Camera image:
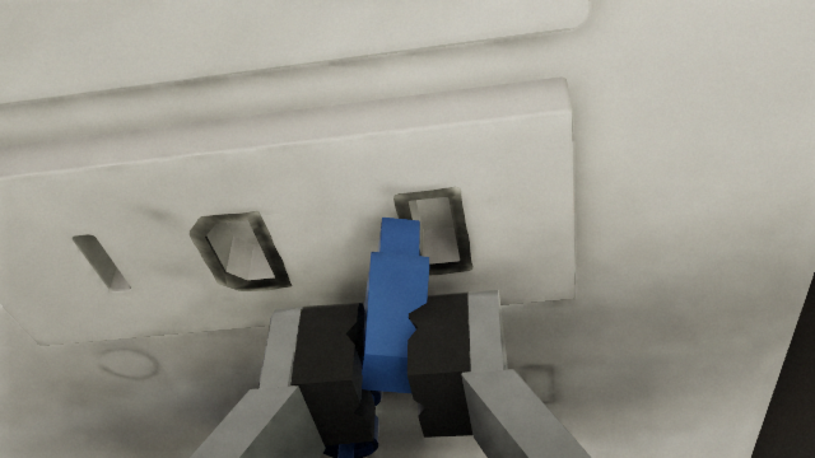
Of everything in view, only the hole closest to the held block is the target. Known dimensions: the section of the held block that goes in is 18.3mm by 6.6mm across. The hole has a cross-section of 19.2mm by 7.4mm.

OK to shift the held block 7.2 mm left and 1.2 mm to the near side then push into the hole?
No. That move goes the wrong way. Tilt the held block's rear end 4.4 degrees to the far side, pivoting on its leading end. Twist it 16.2 degrees counterclockwise, as seen from its rear end. Move the held block 7.2 mm right and 1.2 mm to the near side. Then slide it straight in.

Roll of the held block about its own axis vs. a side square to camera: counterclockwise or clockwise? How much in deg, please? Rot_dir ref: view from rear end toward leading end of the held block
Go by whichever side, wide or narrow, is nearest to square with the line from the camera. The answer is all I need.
clockwise, 4.6 degrees
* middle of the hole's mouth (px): (435, 233)
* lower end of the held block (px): (395, 254)
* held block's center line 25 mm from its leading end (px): (390, 368)
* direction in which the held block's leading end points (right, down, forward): [0.02, -0.70, 0.71]
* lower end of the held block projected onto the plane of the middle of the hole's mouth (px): (395, 238)
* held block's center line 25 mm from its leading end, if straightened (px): (392, 375)
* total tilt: 4.4 degrees
